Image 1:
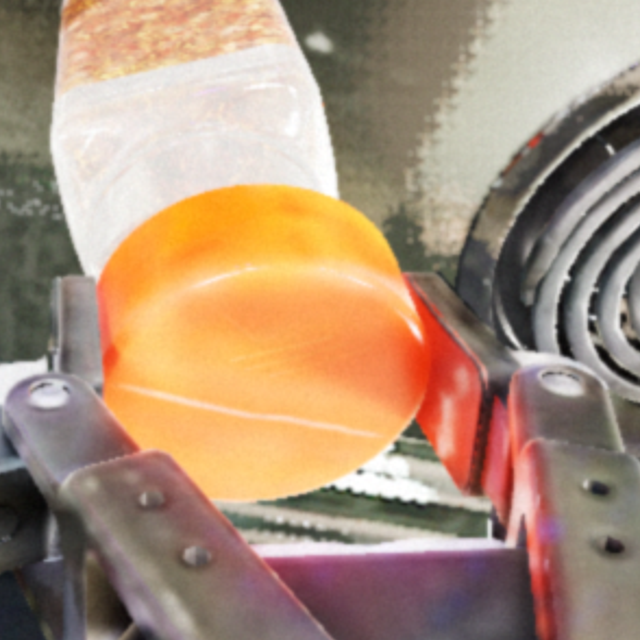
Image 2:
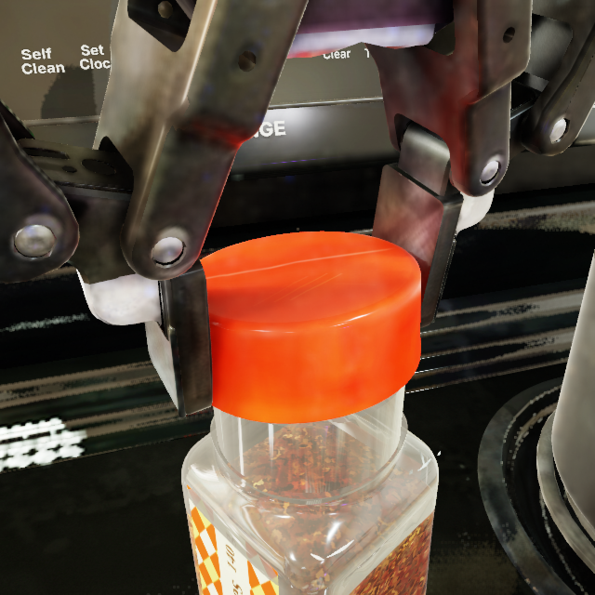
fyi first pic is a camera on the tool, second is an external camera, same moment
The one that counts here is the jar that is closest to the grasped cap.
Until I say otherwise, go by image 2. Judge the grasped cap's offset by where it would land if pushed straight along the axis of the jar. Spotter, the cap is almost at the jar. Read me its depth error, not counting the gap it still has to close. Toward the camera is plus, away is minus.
+5.6 mm

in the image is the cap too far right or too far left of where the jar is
too far left

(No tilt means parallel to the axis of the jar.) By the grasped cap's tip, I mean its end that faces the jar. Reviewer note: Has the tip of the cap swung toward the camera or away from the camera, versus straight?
The tip has swung 2° toward the camera.

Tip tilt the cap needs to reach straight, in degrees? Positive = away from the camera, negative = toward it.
+2°

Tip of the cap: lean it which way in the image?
Left

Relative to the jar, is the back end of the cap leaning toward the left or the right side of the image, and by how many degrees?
Toward the left side, 3 degrees

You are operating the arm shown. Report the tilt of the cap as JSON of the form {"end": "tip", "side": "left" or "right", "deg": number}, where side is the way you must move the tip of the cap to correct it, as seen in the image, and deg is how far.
{"end": "tip", "side": "left", "deg": 3}
